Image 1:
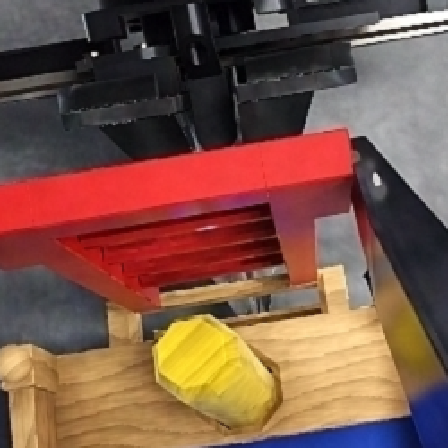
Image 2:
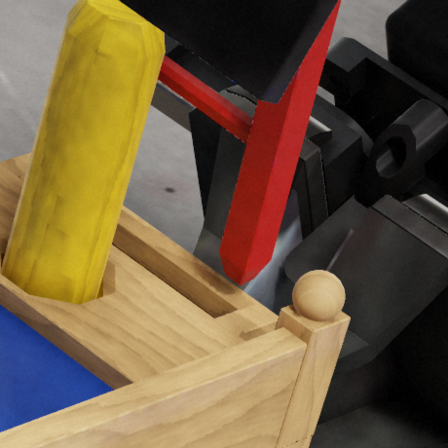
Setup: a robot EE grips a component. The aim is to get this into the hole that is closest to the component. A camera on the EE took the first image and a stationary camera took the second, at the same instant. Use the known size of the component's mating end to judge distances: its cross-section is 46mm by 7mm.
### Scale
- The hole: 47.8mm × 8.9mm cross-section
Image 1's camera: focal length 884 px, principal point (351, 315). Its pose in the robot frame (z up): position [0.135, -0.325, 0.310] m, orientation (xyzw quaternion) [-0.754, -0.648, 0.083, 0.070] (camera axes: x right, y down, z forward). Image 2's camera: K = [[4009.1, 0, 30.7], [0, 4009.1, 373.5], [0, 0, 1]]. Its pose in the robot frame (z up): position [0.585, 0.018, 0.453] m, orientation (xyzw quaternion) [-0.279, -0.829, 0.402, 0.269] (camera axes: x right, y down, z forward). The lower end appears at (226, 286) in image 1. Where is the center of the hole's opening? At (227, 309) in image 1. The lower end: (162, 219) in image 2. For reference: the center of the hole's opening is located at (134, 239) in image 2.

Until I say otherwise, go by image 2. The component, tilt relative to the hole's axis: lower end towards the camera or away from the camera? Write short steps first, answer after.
Lower end at (162, 219)
30 mm back along its center line: (194, 86)
If it were straight, that would be at (202, 77)
The difference has a component of 9.5 px towards the camera
At about 2.62 px/mm, that's 9.5 / 2.62 = 3.6 mm
Its tail end leans asin(3.6 / 30) = 7° that way, so its lower end points away from the camera
So: away

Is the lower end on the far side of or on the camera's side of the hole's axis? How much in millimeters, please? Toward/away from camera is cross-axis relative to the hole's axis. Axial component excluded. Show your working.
Image 2: lower end at (162, 219), hole at (134, 239)
Image 1: lower end at (226, 286), hole at (227, 309)
Let g be the gap along the axis, d the offset away from image 2's camera, and s the offset to the right in image 2
s ≈ 3.8 mm
In image 2 it looks 4.9 mm out along the axis: 0.87 g + 0.5 d = 4.9
In image 1 it looks 4.7 mm out along the axis: 0.28 g + 0.95 d + 0.11 s = 4.7
Solving: g = 3.7 mm, d = 3.4 mm
So: far side, 3.4 mm

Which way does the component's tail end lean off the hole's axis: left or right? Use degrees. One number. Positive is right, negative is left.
-2
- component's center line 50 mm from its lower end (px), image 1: (198, 250)
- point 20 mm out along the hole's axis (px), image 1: (212, 290)
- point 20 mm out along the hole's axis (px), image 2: (160, 146)
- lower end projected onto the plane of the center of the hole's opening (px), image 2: (157, 236)
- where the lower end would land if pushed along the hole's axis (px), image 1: (229, 289)

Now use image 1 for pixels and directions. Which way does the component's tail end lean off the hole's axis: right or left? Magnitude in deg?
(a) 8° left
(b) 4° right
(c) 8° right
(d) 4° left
b
